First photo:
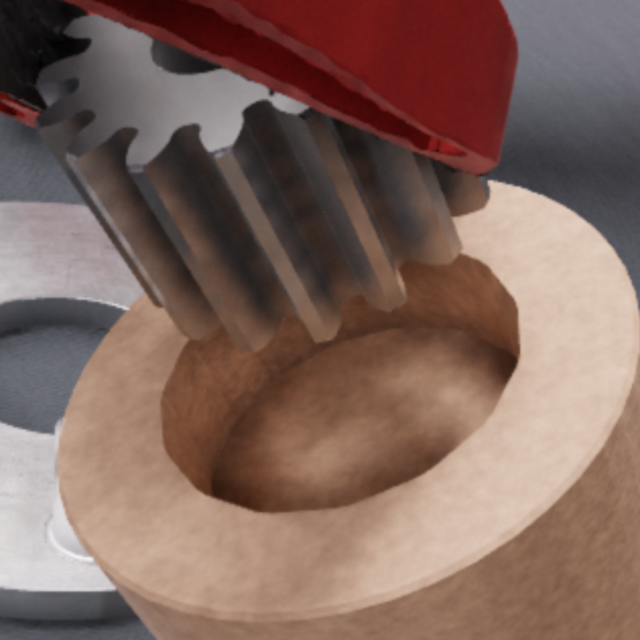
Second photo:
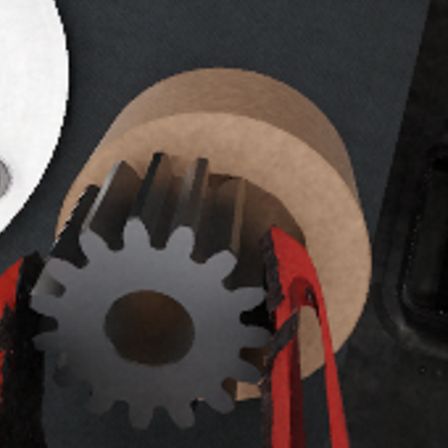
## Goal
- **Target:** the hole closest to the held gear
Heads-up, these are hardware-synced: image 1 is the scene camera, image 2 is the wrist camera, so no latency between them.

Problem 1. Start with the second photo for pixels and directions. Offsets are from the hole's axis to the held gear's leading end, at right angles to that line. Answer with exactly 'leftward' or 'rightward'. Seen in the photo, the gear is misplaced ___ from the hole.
leftward
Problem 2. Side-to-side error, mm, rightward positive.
-8.9 mm
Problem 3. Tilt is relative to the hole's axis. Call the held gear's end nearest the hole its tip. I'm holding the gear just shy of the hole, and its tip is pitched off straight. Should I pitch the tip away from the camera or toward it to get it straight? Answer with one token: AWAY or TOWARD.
AWAY
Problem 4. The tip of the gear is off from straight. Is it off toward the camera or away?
toward
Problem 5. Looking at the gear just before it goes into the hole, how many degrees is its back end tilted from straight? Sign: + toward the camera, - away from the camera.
-3°
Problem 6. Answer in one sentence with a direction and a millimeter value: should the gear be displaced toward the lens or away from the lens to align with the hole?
It should be displaced 9.0 mm away from the lens.
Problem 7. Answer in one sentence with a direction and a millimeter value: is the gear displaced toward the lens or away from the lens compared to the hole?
It is displaced 9.0 mm toward the lens.
